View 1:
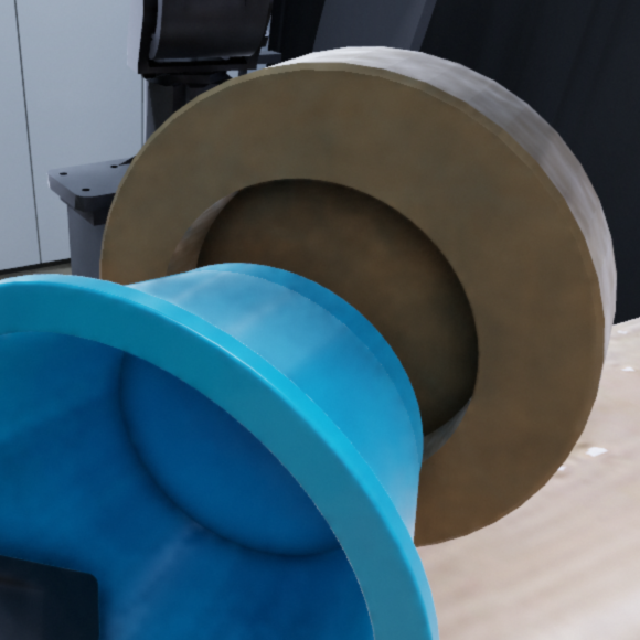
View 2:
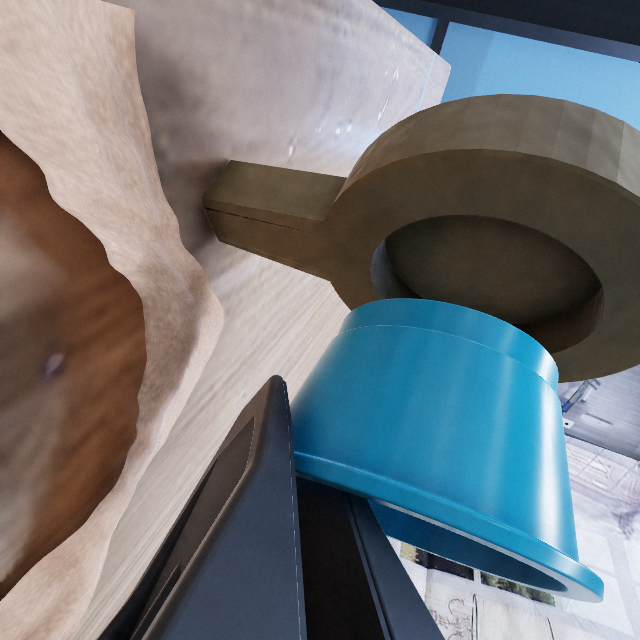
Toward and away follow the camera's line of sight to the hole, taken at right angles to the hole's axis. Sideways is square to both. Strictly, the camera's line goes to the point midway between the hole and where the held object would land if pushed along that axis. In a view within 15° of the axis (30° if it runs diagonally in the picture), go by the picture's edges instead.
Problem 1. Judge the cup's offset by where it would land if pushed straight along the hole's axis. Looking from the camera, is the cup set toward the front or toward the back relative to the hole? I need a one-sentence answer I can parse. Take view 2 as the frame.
It is set toward the back.
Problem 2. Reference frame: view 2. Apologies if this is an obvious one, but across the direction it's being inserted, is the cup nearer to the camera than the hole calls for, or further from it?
further
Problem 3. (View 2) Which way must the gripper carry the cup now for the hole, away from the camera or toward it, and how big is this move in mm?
Toward the camera, 0.9 mm.
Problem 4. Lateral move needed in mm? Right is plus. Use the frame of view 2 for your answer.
3.8 mm
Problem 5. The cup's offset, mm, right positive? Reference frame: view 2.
-3.8 mm
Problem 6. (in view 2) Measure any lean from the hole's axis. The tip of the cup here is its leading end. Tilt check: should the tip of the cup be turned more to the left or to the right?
right
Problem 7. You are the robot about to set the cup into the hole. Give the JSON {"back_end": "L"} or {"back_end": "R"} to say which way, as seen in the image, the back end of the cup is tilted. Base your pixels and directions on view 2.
{"back_end": "R"}
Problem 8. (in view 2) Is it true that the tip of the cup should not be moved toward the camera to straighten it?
Yes
